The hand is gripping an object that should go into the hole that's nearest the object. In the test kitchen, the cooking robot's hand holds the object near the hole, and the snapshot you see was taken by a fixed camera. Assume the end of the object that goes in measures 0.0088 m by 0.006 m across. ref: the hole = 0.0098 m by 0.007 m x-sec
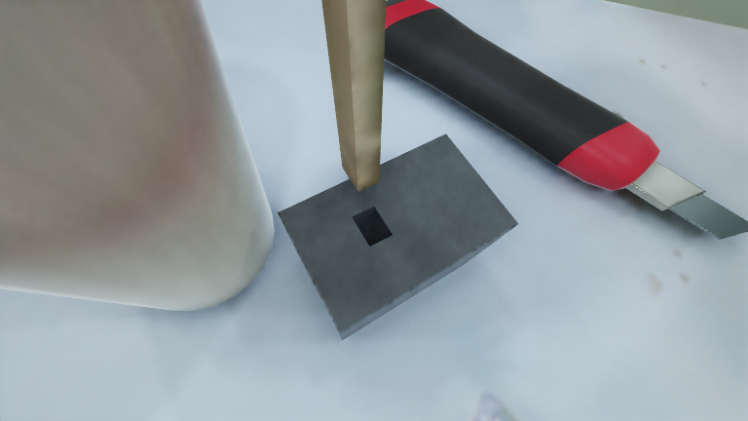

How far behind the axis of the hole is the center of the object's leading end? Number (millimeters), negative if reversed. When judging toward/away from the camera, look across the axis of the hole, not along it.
10

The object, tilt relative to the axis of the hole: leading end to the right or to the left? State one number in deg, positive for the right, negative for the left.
4.8

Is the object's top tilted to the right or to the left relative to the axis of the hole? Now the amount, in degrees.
4.8° left

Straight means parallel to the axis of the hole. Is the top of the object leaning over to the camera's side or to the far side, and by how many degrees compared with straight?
To the far side, 6.5 degrees.

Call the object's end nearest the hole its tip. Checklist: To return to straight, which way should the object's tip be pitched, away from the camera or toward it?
The tip should be pitched 6.5° away from the camera.

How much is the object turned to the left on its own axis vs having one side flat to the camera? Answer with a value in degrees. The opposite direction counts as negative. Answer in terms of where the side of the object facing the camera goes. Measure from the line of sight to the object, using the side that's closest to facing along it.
-27.1
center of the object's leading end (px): [360, 175]
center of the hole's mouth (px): [372, 225]
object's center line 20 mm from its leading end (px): [357, 114]
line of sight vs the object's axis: 37.6°
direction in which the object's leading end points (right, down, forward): [-0.01, 0.52, 0.86]
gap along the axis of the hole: 9 mm
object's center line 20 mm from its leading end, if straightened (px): [364, 123]
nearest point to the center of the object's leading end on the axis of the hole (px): [374, 212]
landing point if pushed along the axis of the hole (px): [359, 191]
